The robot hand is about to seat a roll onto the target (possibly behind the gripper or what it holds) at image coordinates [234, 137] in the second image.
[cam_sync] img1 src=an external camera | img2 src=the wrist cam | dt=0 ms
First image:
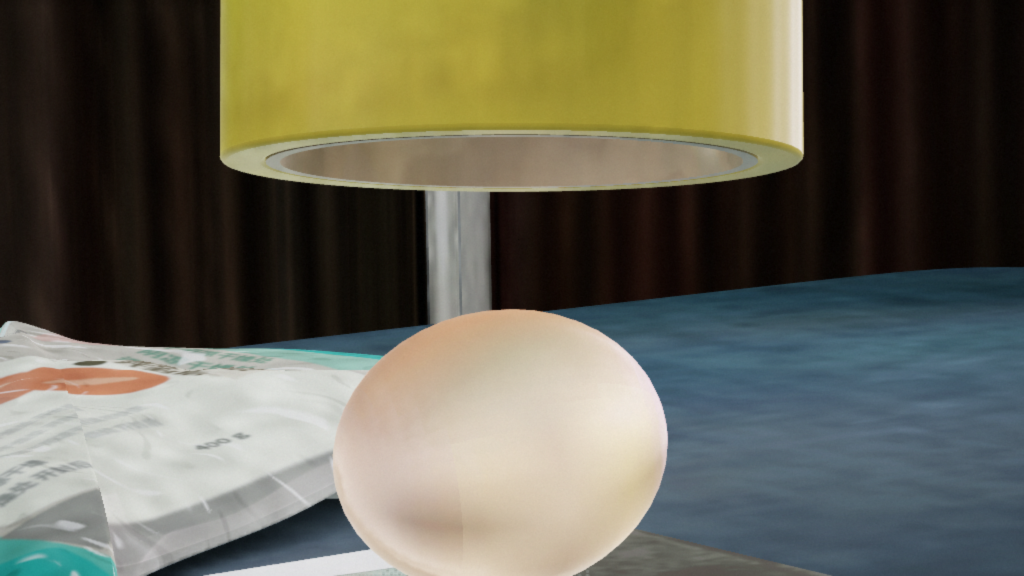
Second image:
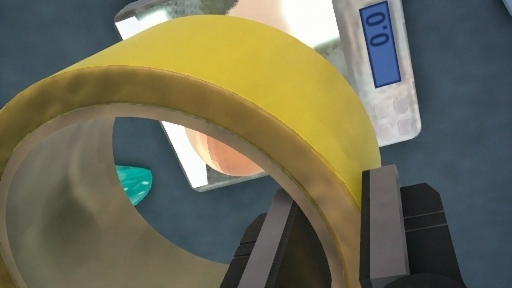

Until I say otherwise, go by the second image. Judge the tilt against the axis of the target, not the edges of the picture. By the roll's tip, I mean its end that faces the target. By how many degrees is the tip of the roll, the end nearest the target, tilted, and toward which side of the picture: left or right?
10° to the right
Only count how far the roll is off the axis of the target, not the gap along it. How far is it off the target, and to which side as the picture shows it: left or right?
1.4 mm to the left
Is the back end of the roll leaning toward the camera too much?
Yes
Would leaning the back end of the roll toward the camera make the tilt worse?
Yes
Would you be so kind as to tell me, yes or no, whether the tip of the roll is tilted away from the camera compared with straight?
Yes
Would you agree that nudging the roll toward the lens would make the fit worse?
Yes
